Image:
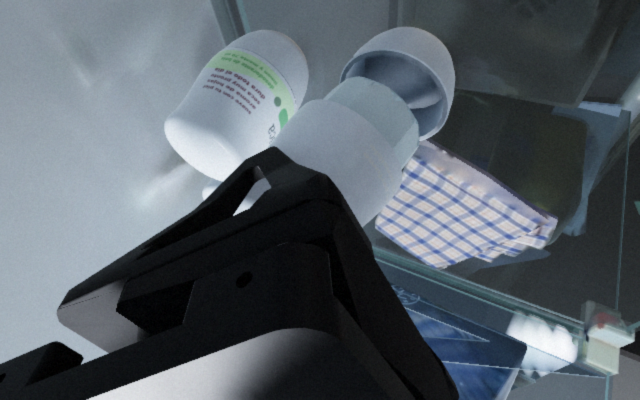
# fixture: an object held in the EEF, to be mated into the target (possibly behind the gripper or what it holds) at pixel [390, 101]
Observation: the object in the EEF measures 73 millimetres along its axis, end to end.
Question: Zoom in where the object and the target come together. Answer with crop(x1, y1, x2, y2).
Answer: crop(280, 0, 490, 210)
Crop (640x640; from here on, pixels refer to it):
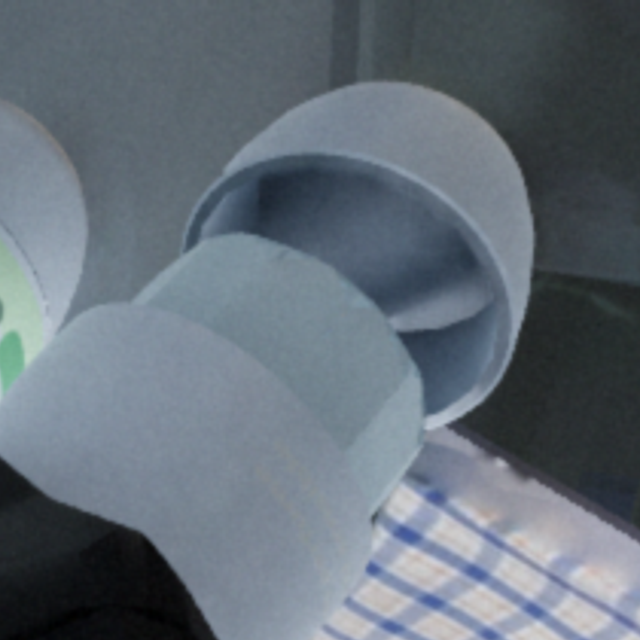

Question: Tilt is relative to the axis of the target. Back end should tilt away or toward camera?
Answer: toward

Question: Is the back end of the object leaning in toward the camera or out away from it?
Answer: away

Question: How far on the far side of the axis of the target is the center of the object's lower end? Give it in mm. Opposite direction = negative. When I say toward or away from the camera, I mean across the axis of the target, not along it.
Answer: 2

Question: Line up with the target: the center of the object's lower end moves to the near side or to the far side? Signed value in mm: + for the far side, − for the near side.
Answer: -2

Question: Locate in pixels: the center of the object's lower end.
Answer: [291, 365]

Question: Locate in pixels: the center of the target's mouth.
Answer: [338, 308]

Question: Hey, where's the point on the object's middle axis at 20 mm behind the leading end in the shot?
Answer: [213, 454]

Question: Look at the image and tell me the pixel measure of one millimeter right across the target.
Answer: 6.5

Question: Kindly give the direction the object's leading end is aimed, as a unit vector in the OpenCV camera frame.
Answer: [0.62, -0.71, 0.34]

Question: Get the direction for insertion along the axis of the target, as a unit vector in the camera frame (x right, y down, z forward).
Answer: [0.44, -0.76, 0.47]

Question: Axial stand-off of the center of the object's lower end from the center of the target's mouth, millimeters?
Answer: 13 mm

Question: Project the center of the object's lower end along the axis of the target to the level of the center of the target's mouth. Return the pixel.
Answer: [322, 310]

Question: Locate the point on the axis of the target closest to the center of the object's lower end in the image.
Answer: [307, 364]

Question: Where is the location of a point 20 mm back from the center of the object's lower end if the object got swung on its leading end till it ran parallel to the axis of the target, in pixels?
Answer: [239, 459]

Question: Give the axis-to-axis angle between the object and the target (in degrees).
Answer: 13
